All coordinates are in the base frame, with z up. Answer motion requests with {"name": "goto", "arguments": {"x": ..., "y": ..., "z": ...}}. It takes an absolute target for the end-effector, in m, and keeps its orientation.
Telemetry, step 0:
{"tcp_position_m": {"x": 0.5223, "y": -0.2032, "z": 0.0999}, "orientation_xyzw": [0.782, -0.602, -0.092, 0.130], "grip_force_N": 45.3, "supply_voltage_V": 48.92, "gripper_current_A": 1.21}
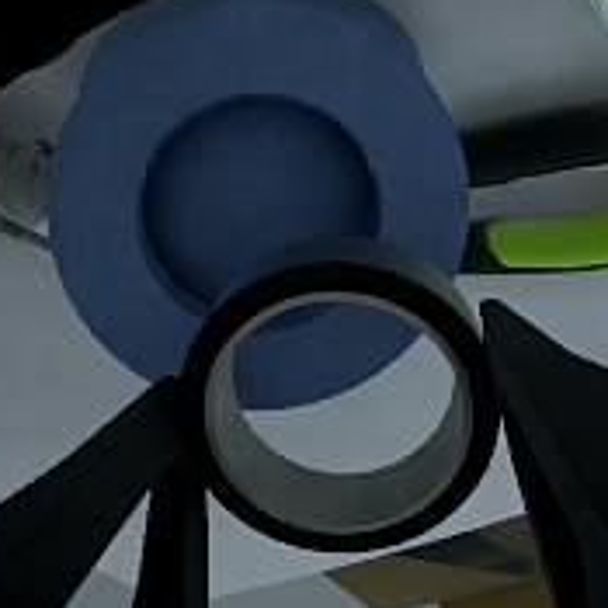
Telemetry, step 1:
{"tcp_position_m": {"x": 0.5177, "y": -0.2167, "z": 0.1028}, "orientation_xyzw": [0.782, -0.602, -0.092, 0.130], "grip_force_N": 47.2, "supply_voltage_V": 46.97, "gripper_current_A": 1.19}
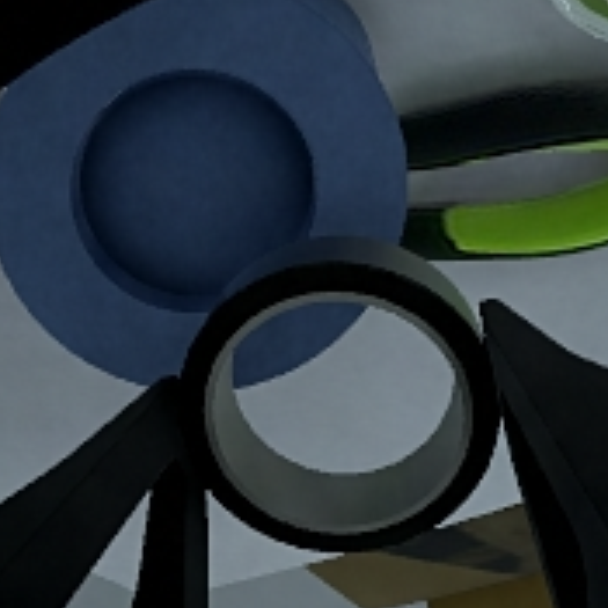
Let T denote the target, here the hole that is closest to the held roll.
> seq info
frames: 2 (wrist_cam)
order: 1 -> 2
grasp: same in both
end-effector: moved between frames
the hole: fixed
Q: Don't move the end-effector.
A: {"name": "goto", "arguments": {"x": 0.5177, "y": -0.2167, "z": 0.1028}}
